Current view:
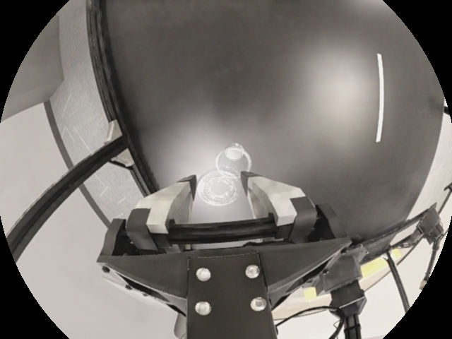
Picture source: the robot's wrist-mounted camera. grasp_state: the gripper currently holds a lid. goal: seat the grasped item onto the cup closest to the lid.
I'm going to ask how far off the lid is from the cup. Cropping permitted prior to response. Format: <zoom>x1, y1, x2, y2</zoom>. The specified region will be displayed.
<zoom>160, 120, 270, 230</zoom>
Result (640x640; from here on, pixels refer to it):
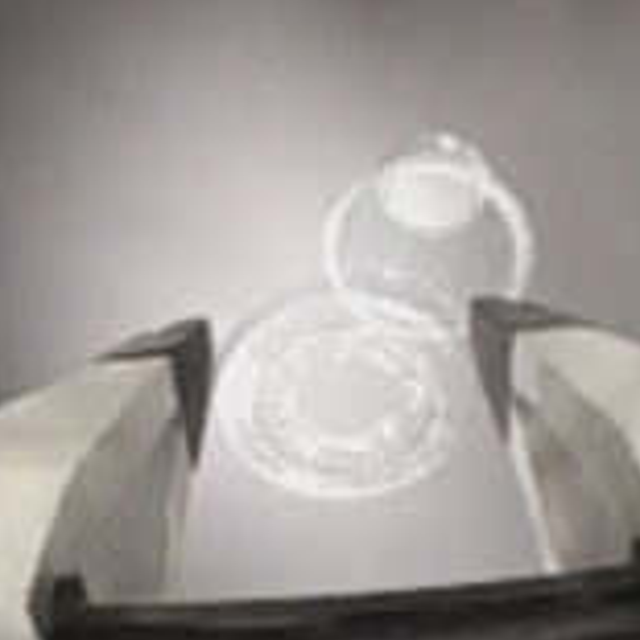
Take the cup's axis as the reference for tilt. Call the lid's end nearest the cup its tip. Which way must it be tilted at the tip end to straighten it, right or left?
right
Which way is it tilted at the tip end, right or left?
left
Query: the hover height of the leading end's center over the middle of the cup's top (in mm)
38.7 mm
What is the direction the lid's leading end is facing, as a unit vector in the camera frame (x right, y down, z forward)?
[-0.08, -0.50, 0.86]
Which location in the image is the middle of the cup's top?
(426, 255)
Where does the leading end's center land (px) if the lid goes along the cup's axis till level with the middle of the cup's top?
(366, 271)
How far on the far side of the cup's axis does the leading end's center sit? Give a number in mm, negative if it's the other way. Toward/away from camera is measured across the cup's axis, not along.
5.9
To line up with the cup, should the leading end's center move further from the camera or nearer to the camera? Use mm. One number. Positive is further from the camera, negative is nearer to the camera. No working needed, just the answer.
-5.9
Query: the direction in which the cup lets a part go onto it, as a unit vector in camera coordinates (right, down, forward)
[0.09, -0.51, 0.86]
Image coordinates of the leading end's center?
(343, 380)
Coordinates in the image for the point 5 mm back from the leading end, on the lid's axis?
(344, 398)
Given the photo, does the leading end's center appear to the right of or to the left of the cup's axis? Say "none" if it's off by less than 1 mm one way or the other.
left
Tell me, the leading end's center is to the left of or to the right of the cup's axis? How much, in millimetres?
left, 11.8 mm
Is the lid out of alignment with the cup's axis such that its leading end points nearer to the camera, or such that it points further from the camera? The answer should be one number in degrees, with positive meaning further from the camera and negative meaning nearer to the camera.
1.7
